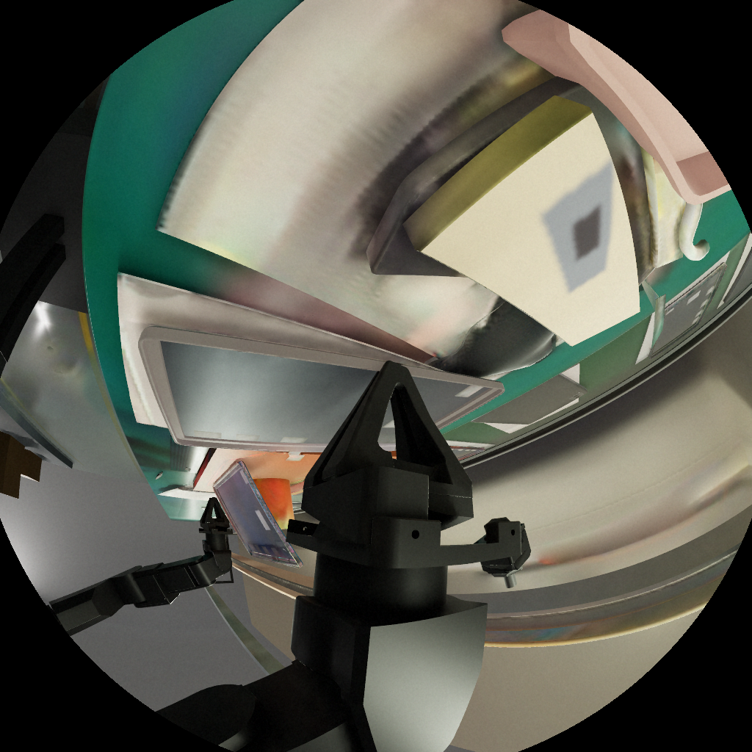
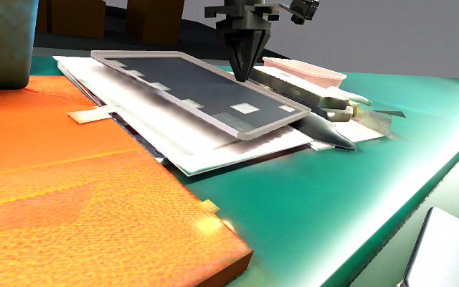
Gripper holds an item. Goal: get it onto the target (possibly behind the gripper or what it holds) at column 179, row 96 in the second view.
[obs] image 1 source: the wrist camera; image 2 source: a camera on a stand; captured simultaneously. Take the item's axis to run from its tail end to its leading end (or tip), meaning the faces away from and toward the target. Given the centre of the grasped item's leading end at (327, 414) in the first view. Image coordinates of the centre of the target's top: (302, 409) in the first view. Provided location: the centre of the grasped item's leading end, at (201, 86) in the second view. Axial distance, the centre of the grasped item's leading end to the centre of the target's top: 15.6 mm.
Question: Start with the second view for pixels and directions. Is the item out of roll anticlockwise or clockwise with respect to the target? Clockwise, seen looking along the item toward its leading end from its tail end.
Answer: anticlockwise

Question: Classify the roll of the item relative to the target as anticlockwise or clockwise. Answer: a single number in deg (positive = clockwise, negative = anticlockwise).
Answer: -9

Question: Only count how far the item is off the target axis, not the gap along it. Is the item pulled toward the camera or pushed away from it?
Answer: pushed
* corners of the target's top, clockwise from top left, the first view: (112, 272), (488, 386), (370, 448), (136, 422)
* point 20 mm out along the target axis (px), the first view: (304, 430)
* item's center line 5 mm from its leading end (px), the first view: (327, 420)
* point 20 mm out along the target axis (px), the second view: (181, 81)
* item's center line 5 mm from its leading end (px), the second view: (202, 83)
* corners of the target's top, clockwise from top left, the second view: (52, 55), (174, 61), (316, 140), (190, 177)
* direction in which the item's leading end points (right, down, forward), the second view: [-0.24, 0.86, 0.44]
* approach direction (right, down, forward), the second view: [-0.25, 0.87, 0.43]
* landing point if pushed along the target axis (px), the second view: (199, 97)
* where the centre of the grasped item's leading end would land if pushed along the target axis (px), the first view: (325, 397)

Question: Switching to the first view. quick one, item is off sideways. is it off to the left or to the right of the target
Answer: to the right

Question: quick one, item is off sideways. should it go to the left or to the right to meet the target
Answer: to the left
